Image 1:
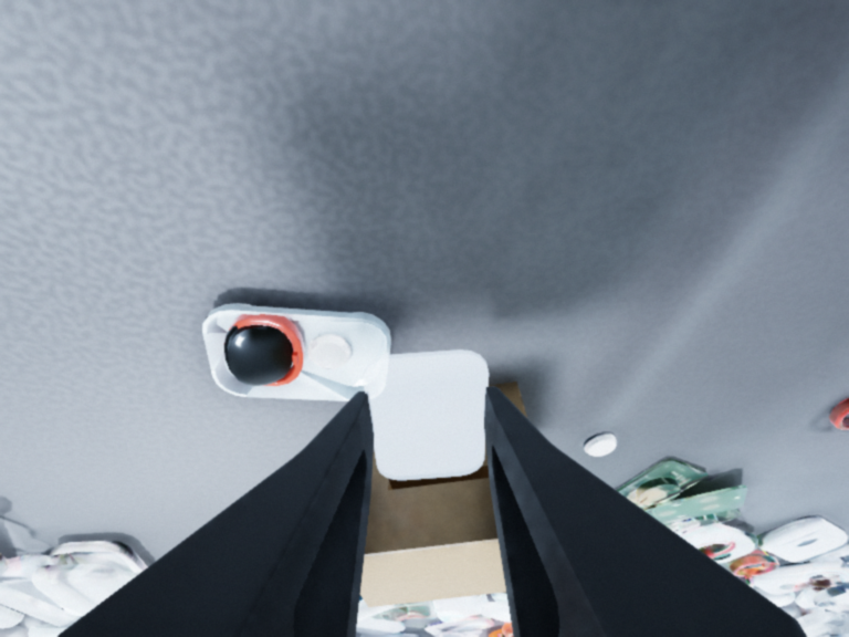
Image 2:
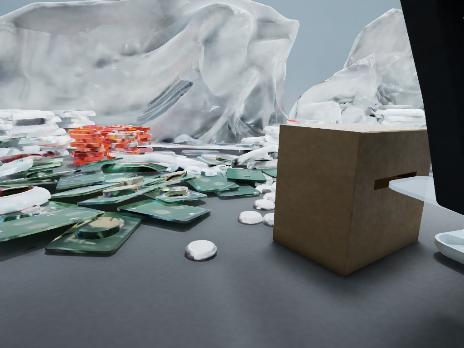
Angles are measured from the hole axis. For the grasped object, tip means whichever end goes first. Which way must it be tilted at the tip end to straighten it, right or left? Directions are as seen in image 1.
right
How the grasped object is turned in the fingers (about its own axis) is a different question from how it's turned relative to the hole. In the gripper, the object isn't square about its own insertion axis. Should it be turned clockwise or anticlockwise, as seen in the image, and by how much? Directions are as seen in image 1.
clockwise, 3°
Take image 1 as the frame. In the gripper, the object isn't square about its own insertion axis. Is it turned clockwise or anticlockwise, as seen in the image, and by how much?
anticlockwise, 3°
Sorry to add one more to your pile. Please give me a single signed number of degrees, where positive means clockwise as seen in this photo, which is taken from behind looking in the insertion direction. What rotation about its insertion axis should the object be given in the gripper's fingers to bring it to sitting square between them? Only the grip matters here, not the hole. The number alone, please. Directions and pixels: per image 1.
3
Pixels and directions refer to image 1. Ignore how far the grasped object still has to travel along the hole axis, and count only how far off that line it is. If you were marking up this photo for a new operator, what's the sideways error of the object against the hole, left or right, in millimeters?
Left, 3 mm
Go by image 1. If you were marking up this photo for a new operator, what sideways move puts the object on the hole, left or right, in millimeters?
Right, 3 mm
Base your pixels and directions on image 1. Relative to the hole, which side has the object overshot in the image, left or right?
Left
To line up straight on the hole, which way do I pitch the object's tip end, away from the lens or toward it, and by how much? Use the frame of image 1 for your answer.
Away from the lens, 5°
